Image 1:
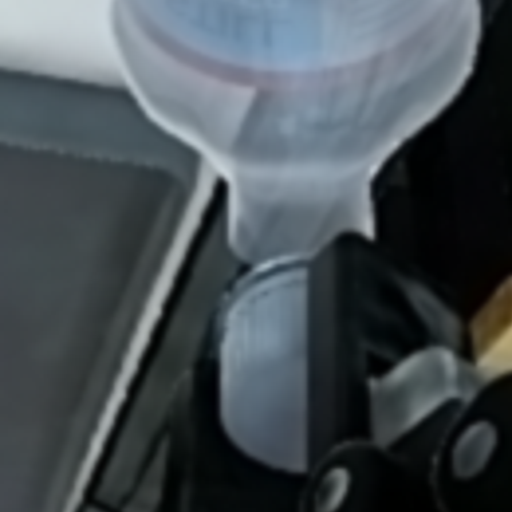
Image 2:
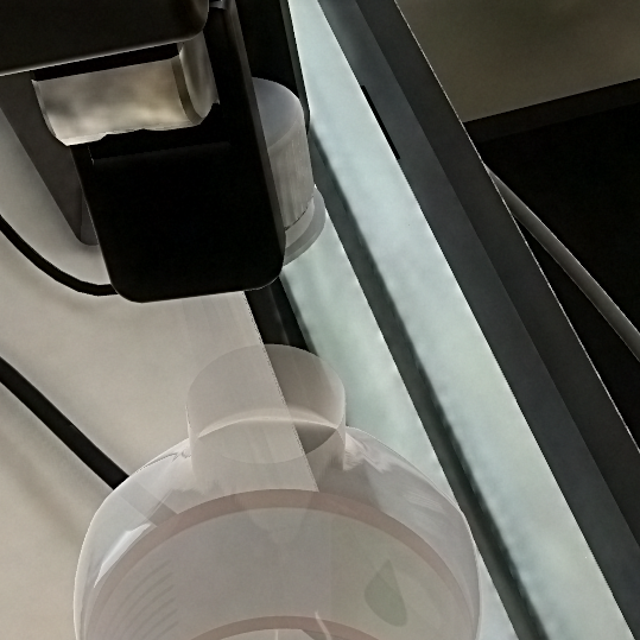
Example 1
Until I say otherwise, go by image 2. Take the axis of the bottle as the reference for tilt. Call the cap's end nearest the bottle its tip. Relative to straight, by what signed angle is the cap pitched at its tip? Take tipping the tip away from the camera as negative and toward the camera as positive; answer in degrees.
+12°
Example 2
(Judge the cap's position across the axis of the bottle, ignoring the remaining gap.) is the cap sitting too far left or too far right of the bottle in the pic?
too far left
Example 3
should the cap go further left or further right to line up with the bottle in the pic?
further right
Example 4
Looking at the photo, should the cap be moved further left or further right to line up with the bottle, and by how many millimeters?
Further right, 4.4 mm
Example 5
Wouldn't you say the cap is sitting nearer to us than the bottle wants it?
No
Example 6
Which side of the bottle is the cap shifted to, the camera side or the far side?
The far side, 10.4 mm.
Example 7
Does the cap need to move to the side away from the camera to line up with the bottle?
No
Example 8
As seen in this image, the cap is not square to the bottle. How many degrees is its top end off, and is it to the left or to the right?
6 degrees, to the left
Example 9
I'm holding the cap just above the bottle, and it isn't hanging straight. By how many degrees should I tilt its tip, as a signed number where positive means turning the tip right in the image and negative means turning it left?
-6°
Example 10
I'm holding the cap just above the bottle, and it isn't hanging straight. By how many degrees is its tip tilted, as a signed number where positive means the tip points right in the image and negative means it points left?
6°
